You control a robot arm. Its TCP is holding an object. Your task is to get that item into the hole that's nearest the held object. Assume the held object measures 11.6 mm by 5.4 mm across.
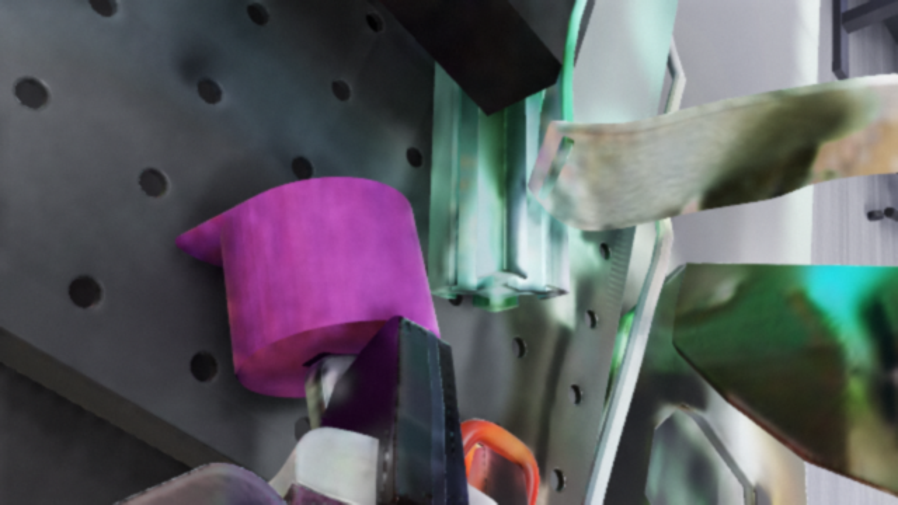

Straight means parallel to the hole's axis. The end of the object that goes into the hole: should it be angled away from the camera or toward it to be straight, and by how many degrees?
Away from the camera, 6°
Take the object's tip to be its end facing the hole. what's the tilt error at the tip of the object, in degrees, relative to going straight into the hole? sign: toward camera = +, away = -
+6°
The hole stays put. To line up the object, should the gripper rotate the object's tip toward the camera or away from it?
Rotate the tip 6° away from the camera.
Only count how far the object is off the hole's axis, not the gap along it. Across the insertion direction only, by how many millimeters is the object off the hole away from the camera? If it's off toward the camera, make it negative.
-6.0 mm
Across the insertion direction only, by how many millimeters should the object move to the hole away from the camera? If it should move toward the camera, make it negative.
+6.0 mm
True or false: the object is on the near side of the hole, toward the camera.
True
